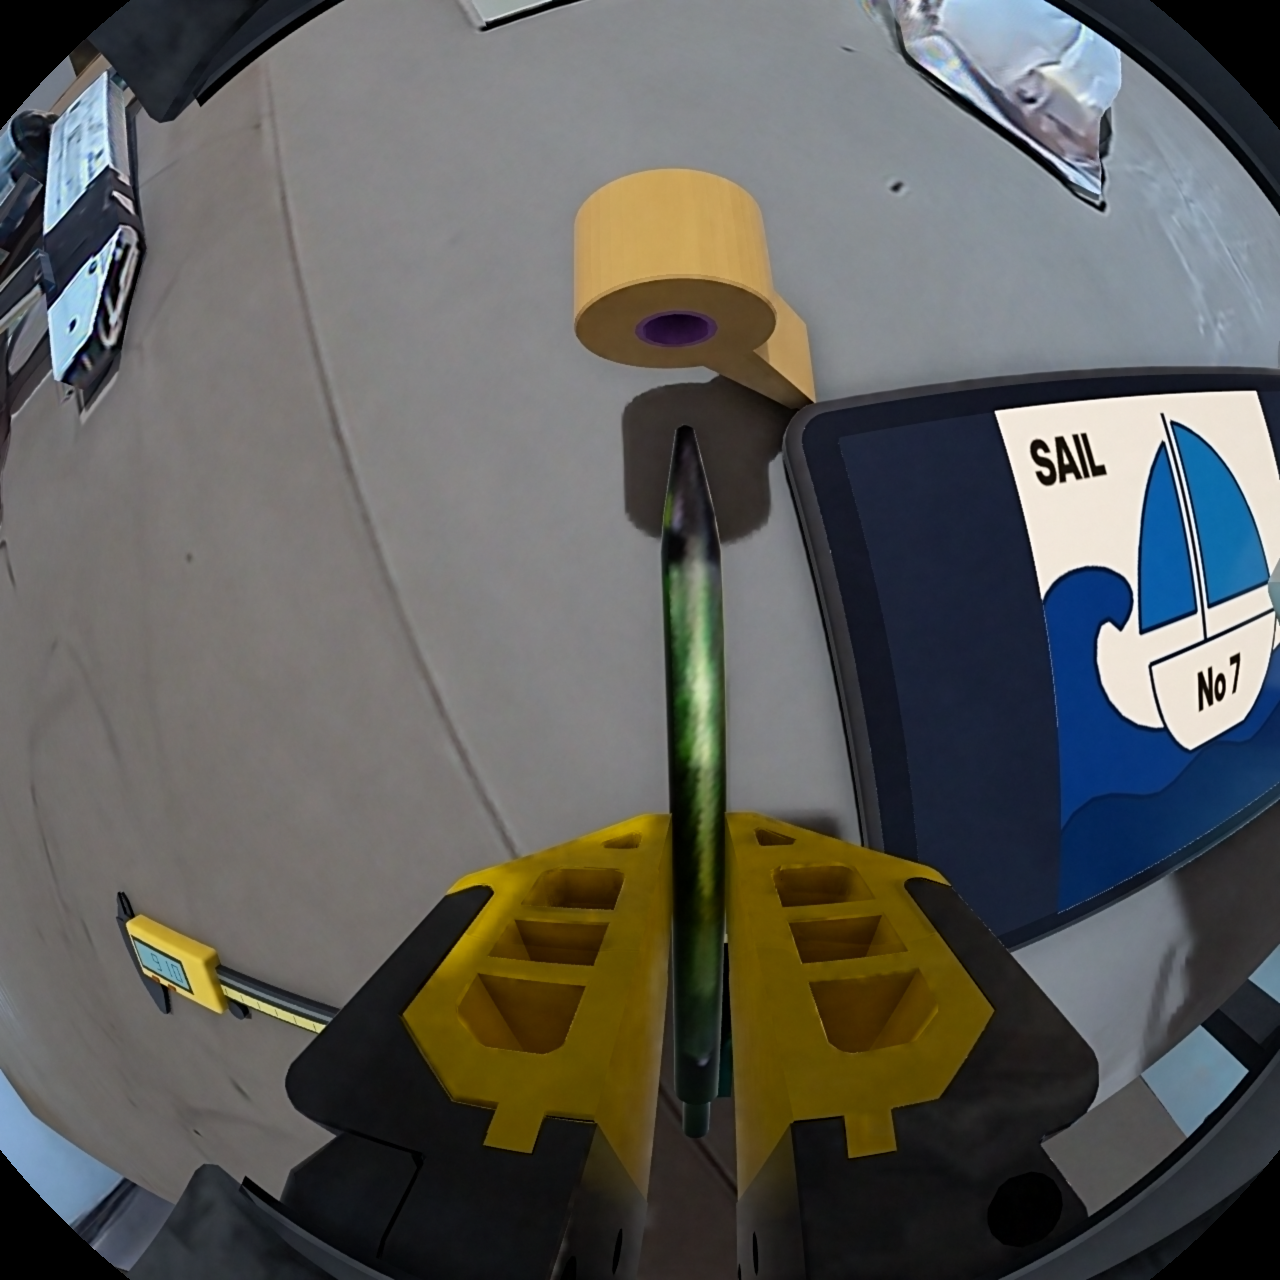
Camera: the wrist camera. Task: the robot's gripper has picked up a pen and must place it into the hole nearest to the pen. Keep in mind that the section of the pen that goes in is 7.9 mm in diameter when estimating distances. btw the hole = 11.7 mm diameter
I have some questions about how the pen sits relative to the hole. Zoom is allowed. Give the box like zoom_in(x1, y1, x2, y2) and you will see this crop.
zoom_in(580, 220, 980, 620)
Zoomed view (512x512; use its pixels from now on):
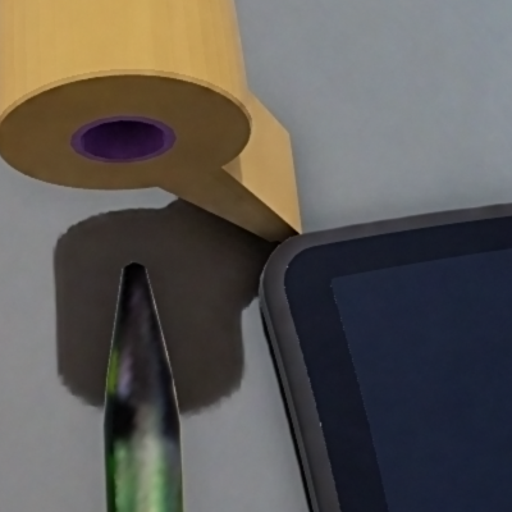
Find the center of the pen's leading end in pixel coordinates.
(133, 260)
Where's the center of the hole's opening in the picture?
(123, 140)
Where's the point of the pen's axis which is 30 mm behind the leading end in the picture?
(145, 498)
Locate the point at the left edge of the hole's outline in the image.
(79, 143)
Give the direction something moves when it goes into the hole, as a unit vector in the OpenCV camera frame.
[-0.04, -1.00, -0.06]
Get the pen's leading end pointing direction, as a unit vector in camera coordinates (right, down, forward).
[-0.04, -1.00, -0.06]
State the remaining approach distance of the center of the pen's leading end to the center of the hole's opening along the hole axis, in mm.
19.0 mm
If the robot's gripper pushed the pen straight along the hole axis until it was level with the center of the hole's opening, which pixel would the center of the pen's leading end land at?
(125, 130)
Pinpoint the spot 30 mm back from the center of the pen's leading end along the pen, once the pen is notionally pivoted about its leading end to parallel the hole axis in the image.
(144, 498)
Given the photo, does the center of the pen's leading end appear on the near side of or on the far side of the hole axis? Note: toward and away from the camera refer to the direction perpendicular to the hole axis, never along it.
Near side
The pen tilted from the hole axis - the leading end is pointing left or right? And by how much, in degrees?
0°
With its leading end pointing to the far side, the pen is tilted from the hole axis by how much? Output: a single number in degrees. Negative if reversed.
0
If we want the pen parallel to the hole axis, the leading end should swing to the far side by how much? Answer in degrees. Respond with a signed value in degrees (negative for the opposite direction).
0
